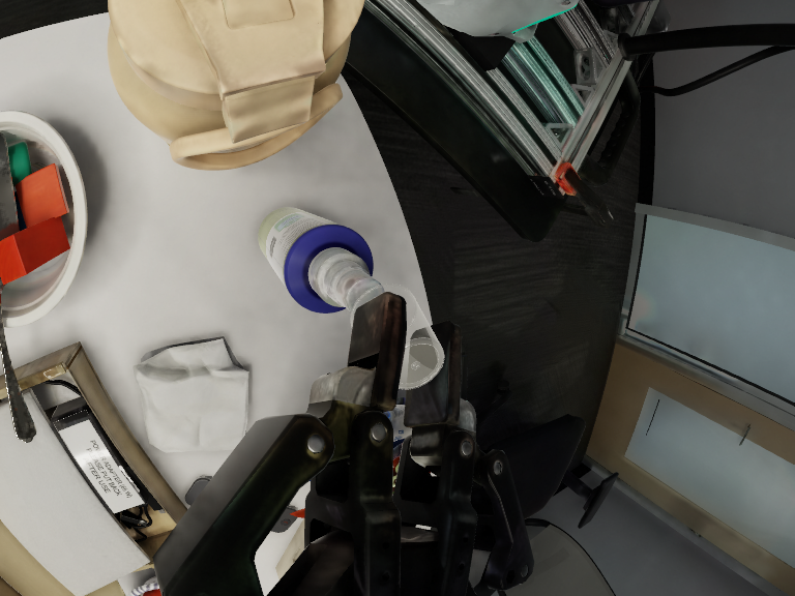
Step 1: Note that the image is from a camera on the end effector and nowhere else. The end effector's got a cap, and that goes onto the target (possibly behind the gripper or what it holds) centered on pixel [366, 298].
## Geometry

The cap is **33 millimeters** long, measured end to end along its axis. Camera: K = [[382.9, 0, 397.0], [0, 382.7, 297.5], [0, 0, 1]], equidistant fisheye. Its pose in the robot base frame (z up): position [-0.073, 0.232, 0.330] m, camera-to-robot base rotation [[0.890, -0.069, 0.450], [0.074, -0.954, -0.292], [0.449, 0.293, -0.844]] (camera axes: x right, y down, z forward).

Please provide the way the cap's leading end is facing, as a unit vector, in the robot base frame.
[0.09, 0.19, -0.98]
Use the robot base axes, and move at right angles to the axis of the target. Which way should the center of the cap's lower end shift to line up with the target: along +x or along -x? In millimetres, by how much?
1.2 mm -x
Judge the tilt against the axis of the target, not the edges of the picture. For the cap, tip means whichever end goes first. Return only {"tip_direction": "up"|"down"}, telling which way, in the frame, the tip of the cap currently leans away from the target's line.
{"tip_direction": "up"}
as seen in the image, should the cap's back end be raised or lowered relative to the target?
it should be raised.
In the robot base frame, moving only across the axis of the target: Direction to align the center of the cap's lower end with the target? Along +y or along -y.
+y
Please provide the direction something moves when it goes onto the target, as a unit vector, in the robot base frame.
[0.00, 0.00, -1.00]
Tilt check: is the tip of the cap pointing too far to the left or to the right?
right
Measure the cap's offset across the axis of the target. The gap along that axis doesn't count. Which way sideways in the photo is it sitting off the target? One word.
right
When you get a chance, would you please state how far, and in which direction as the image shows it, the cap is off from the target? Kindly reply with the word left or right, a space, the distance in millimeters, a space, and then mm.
right 1.0 mm
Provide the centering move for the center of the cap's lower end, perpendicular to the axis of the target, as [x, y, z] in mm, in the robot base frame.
[-1.2, 1.8, 0.0]
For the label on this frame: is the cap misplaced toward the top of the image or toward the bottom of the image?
Bottom
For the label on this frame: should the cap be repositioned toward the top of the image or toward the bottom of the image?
Top
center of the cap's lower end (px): (384, 314)
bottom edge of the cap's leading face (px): (382, 342)
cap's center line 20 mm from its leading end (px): (402, 343)
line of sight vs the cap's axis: 37 degrees
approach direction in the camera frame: [-0.45, -0.29, 0.84]
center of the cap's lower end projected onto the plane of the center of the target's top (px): (369, 302)
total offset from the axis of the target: 2.2 mm
